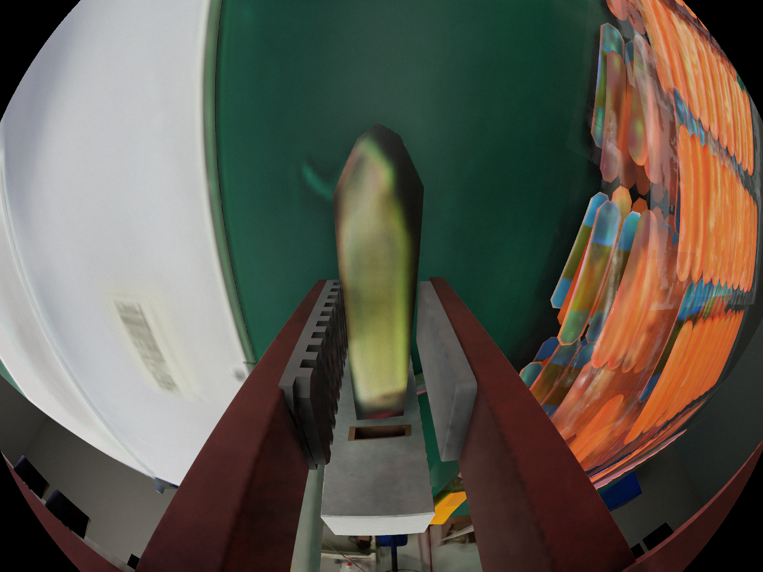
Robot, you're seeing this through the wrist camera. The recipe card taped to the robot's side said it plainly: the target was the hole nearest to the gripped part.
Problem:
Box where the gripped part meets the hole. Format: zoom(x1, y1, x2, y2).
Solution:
zoom(310, 250, 510, 450)
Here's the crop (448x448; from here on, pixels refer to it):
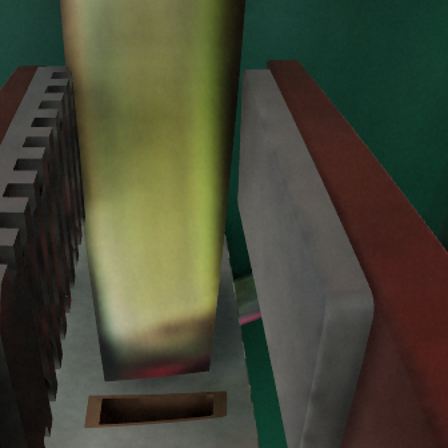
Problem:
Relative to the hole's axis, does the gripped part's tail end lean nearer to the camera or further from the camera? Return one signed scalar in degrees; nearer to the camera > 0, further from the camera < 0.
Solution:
1
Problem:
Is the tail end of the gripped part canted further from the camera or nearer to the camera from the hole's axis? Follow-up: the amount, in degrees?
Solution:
nearer, 1°
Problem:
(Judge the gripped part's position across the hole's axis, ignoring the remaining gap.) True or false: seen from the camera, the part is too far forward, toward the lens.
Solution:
False
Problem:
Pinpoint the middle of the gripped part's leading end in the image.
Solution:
[157, 369]
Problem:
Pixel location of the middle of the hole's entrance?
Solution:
[157, 410]
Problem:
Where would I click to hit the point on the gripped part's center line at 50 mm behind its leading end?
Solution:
[151, 131]
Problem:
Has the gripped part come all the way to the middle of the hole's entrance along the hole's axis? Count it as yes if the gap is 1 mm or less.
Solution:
no
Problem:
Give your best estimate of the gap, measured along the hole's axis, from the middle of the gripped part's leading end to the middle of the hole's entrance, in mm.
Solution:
5 mm
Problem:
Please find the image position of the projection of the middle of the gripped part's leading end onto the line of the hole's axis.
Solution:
[156, 395]
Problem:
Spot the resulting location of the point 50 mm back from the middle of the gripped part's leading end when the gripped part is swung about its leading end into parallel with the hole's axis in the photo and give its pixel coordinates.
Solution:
[152, 127]
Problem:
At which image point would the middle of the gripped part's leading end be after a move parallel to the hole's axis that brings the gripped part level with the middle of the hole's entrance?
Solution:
[158, 385]
